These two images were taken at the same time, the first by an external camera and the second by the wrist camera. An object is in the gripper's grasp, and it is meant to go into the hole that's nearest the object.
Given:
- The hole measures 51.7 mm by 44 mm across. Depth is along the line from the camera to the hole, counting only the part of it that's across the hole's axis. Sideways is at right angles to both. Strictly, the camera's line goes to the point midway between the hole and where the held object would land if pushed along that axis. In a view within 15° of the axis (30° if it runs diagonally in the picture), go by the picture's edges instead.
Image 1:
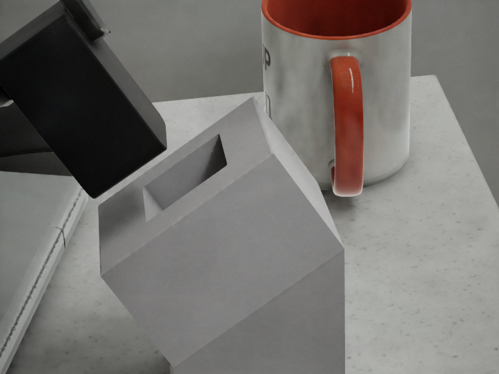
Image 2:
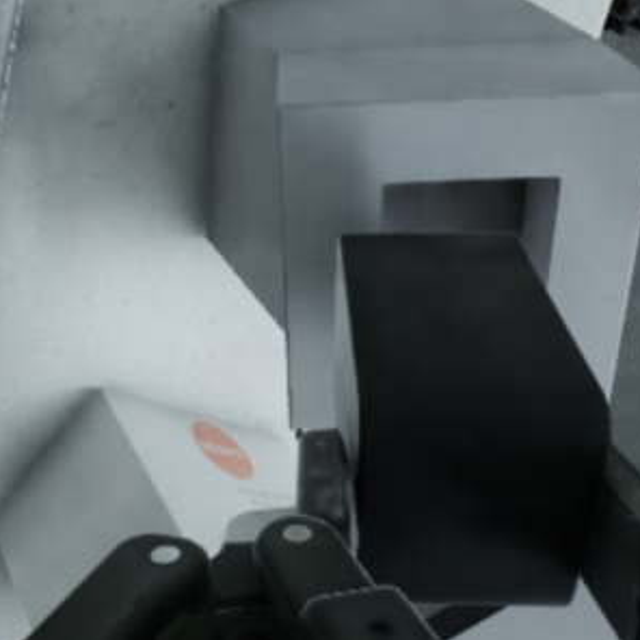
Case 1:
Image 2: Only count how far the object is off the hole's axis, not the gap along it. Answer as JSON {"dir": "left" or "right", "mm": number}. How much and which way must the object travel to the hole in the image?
{"dir": "right", "mm": 14.2}
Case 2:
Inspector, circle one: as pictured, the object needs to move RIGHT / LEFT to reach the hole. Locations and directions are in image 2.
Right
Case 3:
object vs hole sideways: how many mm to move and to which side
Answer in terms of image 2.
14.2 mm, right
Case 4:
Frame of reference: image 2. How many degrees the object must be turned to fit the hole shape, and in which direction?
2° counterclockwise
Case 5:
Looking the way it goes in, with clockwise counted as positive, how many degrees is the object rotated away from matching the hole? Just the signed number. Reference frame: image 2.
+2
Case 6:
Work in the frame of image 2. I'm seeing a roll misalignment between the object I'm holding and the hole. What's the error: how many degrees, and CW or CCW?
2° CW
